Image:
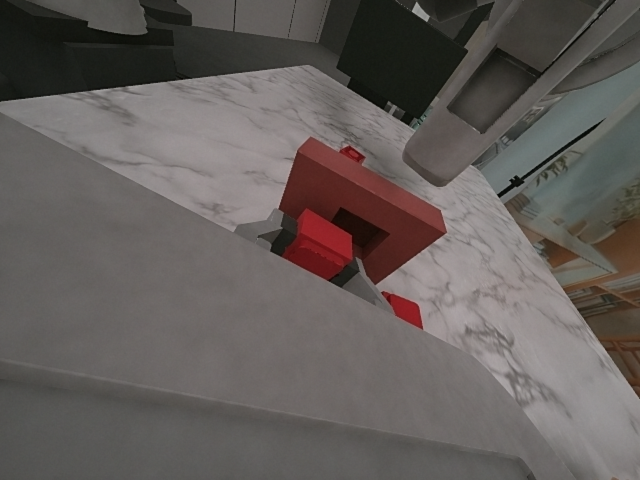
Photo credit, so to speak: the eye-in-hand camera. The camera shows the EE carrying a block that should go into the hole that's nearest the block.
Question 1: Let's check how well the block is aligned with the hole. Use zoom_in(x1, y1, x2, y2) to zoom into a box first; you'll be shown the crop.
zoom_in(210, 100, 460, 350)
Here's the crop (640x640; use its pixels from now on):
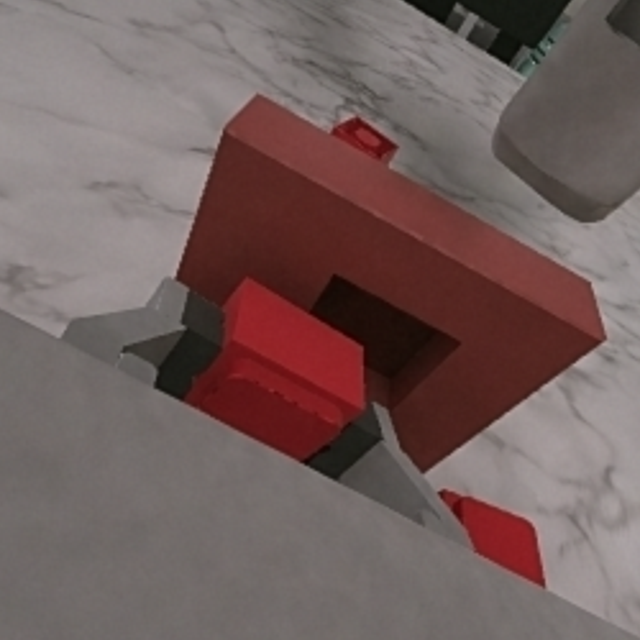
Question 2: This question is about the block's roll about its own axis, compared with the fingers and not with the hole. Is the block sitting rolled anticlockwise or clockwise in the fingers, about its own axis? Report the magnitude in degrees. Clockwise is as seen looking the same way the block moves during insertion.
2° anticlockwise
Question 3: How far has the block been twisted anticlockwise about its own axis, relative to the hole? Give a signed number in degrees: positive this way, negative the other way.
-11
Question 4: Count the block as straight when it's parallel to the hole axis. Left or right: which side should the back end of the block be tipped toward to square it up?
Left
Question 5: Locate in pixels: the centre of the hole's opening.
(362, 353)
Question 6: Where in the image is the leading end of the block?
(268, 352)
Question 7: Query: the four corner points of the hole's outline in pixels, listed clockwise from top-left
(334, 273), (462, 342), (385, 417), (277, 362)
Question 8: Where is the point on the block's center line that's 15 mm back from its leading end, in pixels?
(261, 400)
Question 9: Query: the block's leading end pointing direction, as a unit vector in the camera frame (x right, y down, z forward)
[0.09, -0.71, 0.70]
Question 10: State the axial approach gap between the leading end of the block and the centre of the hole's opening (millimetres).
6
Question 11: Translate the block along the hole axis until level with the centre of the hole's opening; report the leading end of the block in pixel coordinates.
(275, 335)
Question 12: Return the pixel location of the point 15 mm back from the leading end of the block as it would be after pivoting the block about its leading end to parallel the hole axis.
(248, 398)
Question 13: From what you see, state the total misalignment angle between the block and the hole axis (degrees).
10
